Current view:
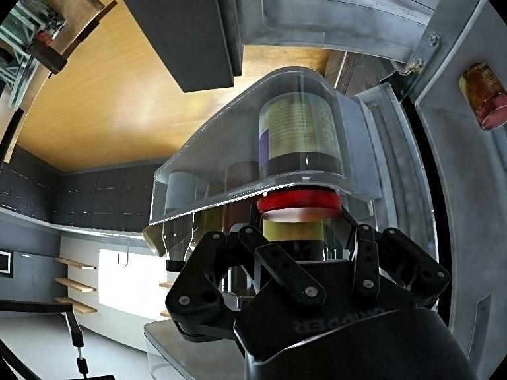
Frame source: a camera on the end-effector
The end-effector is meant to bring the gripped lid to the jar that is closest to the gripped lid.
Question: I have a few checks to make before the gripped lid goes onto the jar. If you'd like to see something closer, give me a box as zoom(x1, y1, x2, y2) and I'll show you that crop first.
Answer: zoom(210, 140, 360, 290)
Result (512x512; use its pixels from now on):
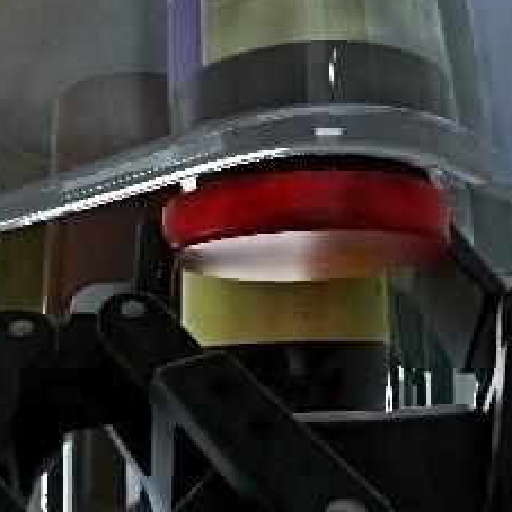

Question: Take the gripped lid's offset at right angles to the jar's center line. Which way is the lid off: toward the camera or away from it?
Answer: Toward the camera, 3.2 mm.

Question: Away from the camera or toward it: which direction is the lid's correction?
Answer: Away from the camera.

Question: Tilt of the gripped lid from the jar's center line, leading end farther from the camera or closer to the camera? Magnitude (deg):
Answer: 0°

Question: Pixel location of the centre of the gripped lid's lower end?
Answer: (305, 212)

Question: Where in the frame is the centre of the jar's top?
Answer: (317, 208)

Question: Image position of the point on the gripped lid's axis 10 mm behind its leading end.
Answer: (306, 256)

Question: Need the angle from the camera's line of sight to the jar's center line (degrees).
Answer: 76°

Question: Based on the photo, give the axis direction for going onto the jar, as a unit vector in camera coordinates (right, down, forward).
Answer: [0.00, -0.95, 0.31]

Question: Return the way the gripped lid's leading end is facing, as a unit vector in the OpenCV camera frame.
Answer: [0.02, -0.95, 0.30]

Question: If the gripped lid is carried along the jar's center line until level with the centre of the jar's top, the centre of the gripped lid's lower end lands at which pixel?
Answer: (304, 205)

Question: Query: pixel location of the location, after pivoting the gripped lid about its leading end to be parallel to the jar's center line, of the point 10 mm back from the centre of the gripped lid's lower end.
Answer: (307, 256)
